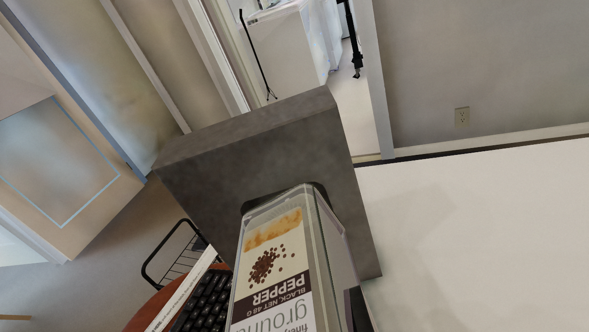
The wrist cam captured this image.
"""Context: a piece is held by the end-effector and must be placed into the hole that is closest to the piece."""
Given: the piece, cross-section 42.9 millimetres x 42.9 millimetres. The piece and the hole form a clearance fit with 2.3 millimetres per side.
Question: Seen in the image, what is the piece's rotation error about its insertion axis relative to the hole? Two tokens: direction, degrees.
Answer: anticlockwise 12
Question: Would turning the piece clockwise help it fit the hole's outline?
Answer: Yes.
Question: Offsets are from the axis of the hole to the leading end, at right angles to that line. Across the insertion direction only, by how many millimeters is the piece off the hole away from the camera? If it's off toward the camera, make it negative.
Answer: -7.1 mm
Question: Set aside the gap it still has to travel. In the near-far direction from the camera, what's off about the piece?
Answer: It's too near the camera.
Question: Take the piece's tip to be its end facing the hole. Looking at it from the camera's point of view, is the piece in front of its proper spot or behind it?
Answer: front
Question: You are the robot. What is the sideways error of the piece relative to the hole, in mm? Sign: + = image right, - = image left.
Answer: +1.0 mm
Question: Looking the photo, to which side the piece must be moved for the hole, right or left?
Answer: Left
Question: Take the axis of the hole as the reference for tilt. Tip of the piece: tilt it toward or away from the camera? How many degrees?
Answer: Toward, 3°
